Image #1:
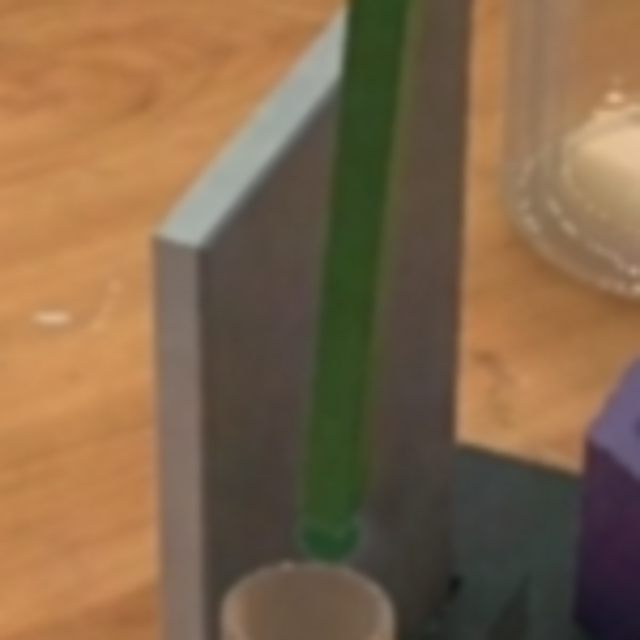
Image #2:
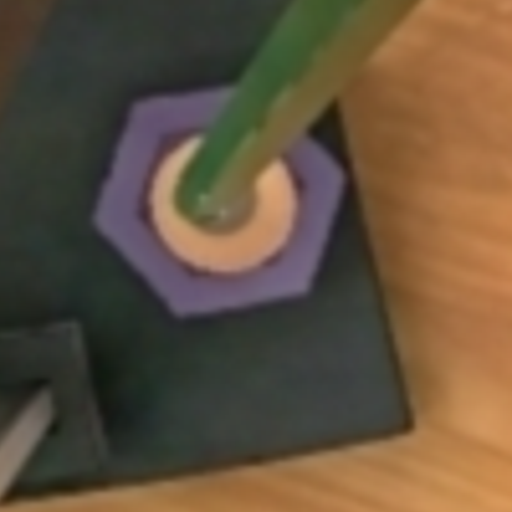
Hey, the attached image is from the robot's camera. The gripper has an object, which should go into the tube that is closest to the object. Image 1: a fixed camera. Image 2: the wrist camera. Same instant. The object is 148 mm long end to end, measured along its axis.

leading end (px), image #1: x=327, y=555
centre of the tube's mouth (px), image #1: x=307, y=612
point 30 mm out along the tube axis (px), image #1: x=310, y=266
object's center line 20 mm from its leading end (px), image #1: x=347, y=363
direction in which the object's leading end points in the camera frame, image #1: [-0.17, 0.57, 0.81]
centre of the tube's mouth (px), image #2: x=223, y=202
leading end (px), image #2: x=195, y=202
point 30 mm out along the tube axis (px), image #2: x=227, y=205
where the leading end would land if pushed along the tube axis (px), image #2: x=195, y=202
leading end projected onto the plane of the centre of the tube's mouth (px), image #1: x=326, y=595
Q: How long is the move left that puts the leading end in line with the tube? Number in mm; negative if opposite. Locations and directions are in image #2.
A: -2
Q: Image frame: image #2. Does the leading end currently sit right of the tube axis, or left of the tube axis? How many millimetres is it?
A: left, 2 mm
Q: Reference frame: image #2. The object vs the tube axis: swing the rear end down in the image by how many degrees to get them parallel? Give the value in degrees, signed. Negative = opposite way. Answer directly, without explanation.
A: 9
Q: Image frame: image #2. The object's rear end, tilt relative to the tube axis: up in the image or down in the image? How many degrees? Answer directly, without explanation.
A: up, 9°
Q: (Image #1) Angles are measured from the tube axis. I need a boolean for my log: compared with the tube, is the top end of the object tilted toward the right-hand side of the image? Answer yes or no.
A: yes
